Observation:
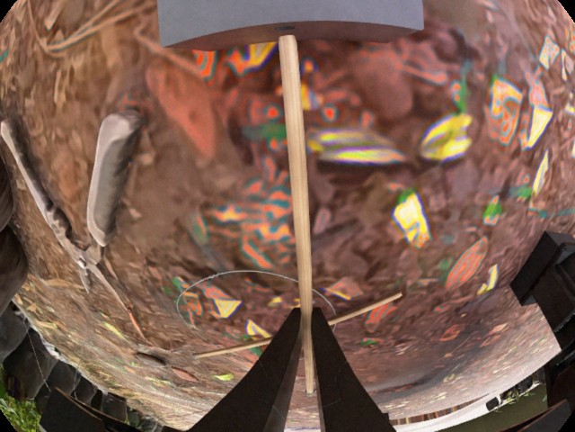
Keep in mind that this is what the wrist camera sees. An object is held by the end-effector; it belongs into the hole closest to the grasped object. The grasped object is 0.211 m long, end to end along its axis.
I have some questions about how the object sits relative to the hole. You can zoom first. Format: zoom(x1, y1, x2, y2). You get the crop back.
zoom(230, 10, 330, 110)
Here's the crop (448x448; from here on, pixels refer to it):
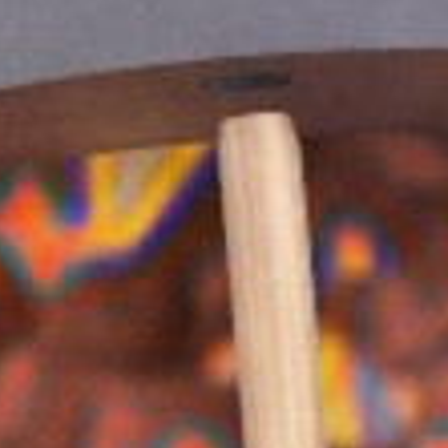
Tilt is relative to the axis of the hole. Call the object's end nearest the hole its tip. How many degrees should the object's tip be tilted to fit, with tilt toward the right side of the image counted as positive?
2°
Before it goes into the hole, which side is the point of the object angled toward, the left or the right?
It's angled toward the left.
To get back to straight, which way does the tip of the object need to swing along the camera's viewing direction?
Toward the camera
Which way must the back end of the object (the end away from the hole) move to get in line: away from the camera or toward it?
Away from the camera
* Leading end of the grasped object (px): (257, 121)
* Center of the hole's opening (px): (245, 82)
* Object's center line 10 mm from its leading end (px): (270, 263)
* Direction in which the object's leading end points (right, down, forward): [-0.08, -0.89, -0.44]
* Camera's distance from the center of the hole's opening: 7.7 cm
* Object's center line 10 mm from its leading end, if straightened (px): (265, 265)
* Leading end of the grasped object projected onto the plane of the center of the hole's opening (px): (254, 78)
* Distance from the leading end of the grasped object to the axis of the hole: 1.6 mm
